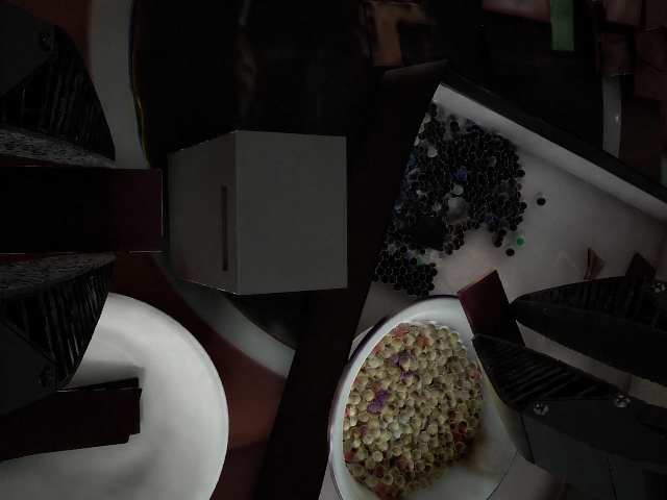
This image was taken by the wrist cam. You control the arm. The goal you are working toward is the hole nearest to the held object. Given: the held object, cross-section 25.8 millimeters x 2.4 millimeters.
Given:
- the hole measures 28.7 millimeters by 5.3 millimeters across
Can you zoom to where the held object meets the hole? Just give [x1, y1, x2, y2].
[0, 60, 320, 380]
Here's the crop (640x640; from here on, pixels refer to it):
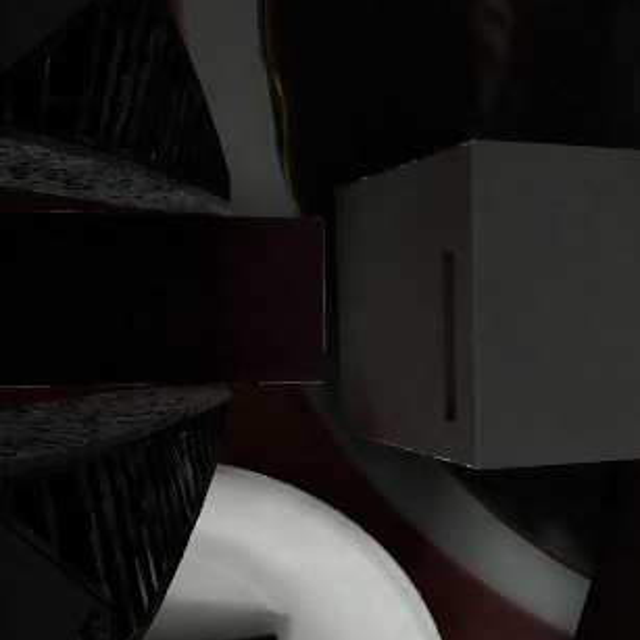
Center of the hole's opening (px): (449, 336)
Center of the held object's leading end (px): (324, 300)
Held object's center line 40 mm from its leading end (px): (42, 298)
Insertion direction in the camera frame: [0.87, -0.03, 0.49]
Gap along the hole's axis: 22 mm
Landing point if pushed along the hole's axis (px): (455, 300)
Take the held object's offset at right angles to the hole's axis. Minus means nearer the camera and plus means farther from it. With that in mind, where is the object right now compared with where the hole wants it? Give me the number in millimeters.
-3 mm
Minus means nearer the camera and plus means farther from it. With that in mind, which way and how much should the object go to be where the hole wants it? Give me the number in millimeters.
+3 mm
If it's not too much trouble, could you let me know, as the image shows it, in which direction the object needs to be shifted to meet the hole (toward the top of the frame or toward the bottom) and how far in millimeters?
Toward the bottom of the frame, 6 mm
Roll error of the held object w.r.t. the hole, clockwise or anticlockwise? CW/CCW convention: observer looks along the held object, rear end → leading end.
Clockwise
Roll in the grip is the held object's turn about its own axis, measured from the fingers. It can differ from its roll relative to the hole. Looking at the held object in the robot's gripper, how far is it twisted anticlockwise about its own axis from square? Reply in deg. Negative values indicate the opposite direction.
-2
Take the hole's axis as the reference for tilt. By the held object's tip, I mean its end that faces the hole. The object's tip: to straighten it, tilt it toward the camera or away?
Away, by 8°.
